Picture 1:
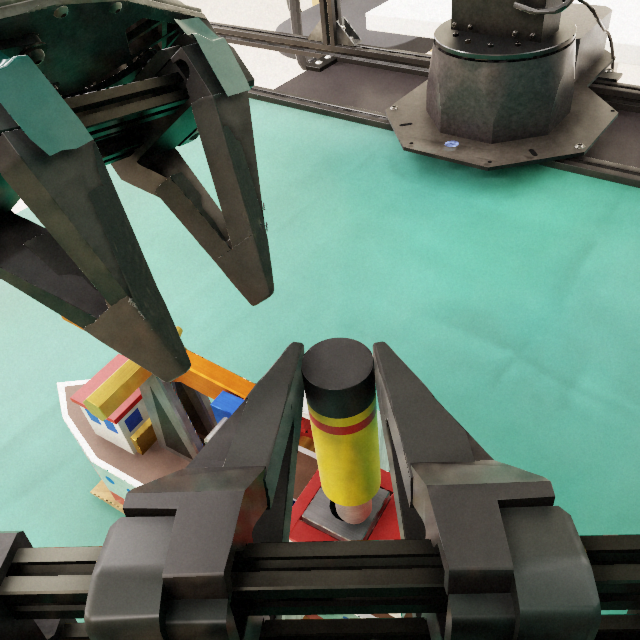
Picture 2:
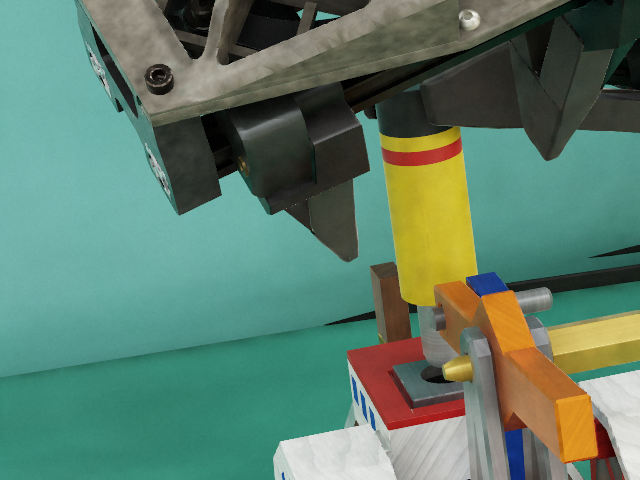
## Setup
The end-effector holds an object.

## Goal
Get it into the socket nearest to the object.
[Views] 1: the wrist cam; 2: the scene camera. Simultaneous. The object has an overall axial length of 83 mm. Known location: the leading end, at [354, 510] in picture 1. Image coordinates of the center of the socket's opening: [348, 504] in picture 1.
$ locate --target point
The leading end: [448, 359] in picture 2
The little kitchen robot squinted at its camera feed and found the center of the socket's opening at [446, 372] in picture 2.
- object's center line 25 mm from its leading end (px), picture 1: [350, 473]
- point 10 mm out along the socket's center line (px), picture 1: [346, 490]

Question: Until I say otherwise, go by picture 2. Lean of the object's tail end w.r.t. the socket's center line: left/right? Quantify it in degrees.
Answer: 1 degree left
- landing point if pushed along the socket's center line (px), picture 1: [354, 513]
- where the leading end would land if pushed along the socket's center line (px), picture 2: [449, 365]
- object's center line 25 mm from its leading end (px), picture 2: [438, 277]
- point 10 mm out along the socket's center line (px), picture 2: [442, 339]

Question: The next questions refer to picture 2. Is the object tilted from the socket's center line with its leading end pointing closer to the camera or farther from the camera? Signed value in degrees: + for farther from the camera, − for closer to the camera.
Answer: 0
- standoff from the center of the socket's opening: 2.0 mm
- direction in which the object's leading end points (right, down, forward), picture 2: [0.14, 0.93, 0.34]

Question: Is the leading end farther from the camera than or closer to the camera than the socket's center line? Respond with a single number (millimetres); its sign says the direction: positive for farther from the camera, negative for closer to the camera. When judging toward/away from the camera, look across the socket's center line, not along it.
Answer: 4.5

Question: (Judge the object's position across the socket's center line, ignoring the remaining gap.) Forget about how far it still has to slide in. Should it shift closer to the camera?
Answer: Yes

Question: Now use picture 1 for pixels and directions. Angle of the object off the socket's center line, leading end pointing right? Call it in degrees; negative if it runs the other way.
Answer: 0
